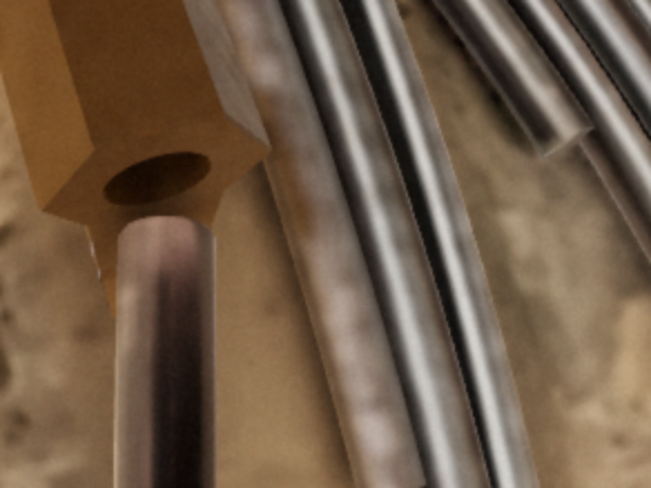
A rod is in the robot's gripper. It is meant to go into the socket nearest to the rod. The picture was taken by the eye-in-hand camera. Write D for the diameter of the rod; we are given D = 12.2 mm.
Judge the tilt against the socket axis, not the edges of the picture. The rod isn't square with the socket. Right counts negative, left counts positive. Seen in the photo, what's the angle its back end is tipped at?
17°
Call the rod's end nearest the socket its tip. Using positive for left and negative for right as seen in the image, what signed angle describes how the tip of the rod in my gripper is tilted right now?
-17°
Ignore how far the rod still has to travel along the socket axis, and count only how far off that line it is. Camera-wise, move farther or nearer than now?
Nearer
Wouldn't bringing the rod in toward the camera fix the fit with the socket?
Yes
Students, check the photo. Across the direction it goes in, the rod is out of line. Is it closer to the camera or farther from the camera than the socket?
Farther
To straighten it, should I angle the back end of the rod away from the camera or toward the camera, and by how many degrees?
Away from the camera, 3 degrees
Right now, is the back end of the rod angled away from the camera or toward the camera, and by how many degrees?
Toward the camera, 3 degrees
